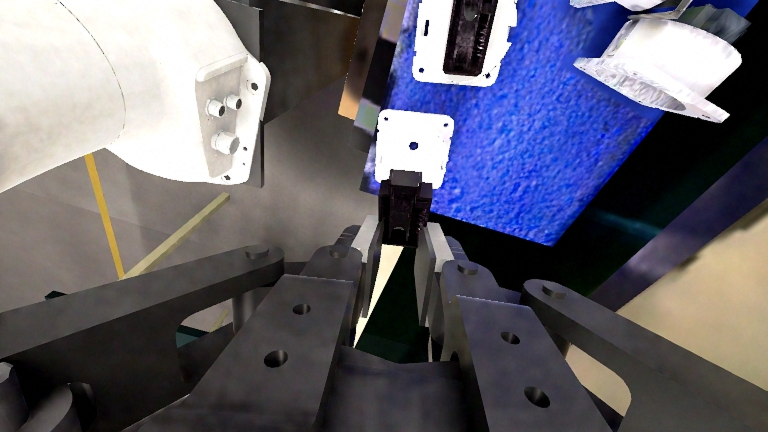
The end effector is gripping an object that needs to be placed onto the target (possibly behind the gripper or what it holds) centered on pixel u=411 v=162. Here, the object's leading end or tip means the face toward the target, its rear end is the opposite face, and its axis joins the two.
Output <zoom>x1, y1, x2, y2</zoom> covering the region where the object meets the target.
<zoom>260, 10, 550, 300</zoom>
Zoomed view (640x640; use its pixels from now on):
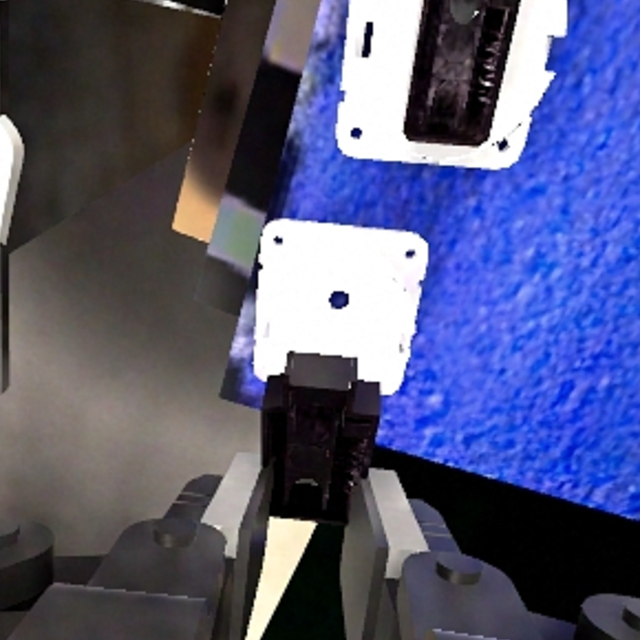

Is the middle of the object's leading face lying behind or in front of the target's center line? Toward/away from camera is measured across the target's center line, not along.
In front

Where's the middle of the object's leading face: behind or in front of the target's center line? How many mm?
8.7 mm in front

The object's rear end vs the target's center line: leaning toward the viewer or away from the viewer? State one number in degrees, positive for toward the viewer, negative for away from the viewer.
-16
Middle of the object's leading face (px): [318, 430]
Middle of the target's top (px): [334, 336]
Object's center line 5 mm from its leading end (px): [315, 452]
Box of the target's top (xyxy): [256, 256, 415, 406]
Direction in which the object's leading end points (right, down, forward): [0.12, -0.76, 0.64]
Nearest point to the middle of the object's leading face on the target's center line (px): [329, 472]
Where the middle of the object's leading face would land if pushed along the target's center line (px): [327, 303]
